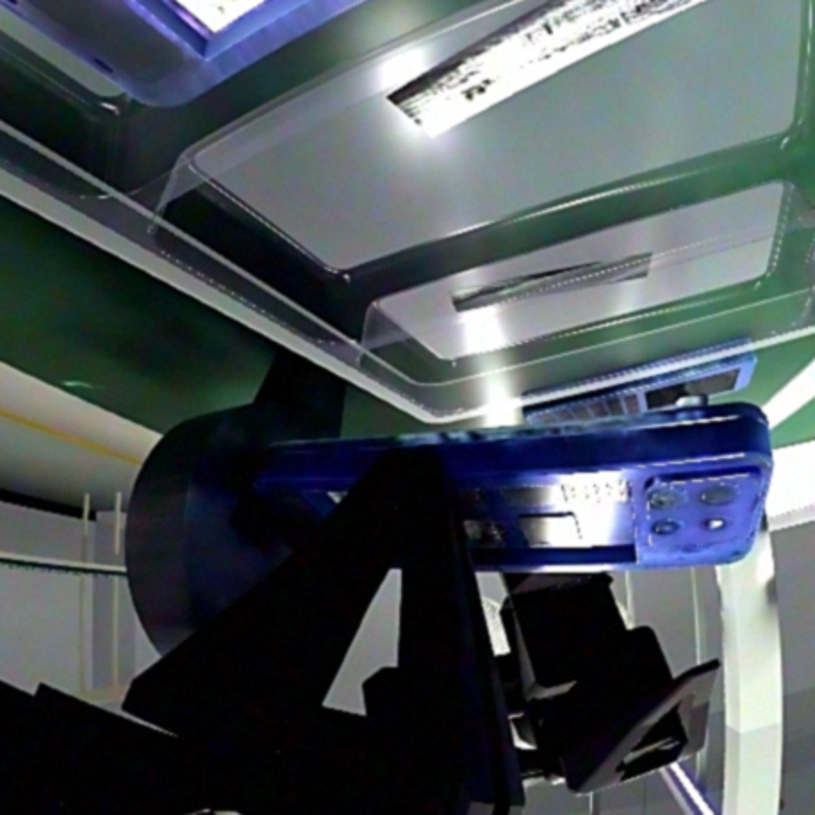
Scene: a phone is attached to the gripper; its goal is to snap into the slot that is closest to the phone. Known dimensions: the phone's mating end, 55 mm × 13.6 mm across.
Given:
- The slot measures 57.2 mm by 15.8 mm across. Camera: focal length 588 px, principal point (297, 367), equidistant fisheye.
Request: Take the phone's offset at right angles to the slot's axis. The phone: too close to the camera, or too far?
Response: Too far
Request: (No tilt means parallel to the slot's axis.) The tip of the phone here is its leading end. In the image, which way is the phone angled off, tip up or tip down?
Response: Tip up
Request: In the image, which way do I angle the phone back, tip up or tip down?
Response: Tip down
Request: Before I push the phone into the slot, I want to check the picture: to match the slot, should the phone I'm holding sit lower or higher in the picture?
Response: lower
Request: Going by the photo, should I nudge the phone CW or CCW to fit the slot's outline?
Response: Nudge it 2° CW.
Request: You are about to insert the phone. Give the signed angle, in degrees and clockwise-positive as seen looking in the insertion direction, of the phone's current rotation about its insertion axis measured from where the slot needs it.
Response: -2°
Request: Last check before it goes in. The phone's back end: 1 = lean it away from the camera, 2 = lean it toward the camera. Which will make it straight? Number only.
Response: 1
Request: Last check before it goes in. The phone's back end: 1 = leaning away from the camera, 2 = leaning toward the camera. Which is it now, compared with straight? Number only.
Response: 2
